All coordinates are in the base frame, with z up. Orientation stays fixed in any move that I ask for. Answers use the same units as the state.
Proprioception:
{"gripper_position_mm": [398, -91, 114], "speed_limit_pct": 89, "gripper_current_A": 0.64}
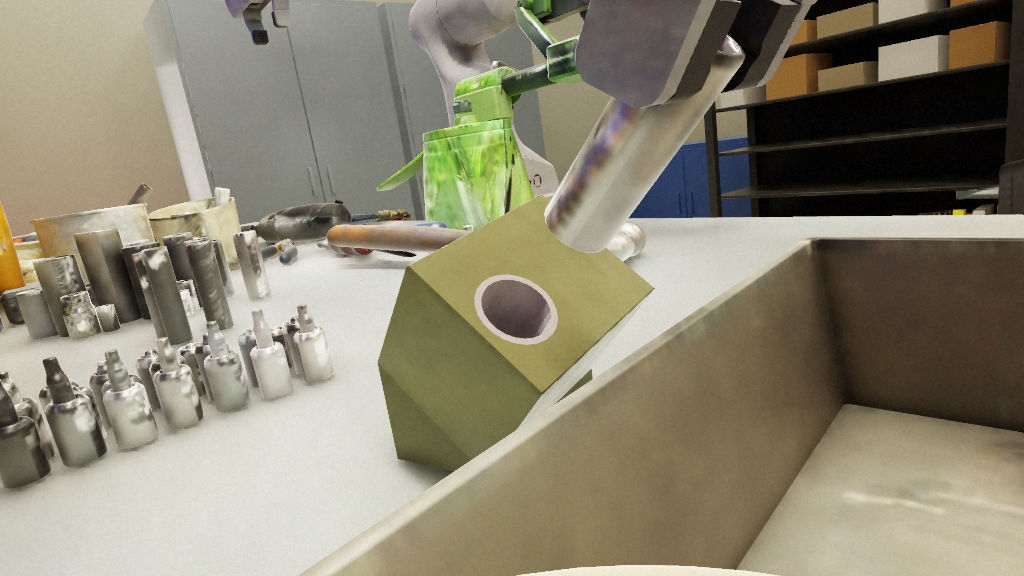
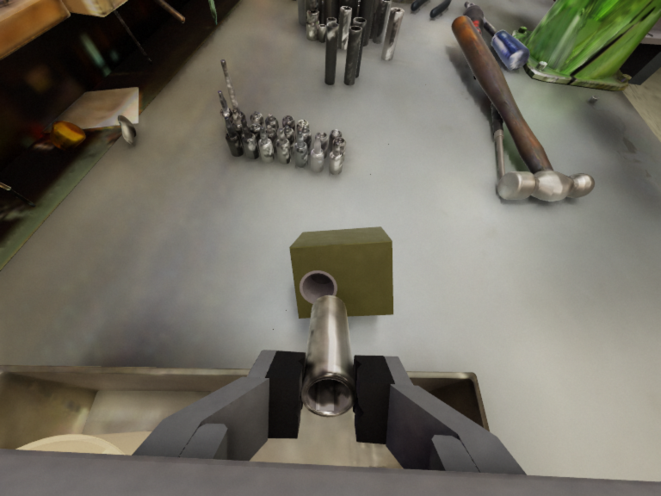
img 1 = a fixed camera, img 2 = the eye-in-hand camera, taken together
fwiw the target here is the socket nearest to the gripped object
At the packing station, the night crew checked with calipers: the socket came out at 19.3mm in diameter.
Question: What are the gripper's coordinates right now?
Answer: [398, -91, 114]
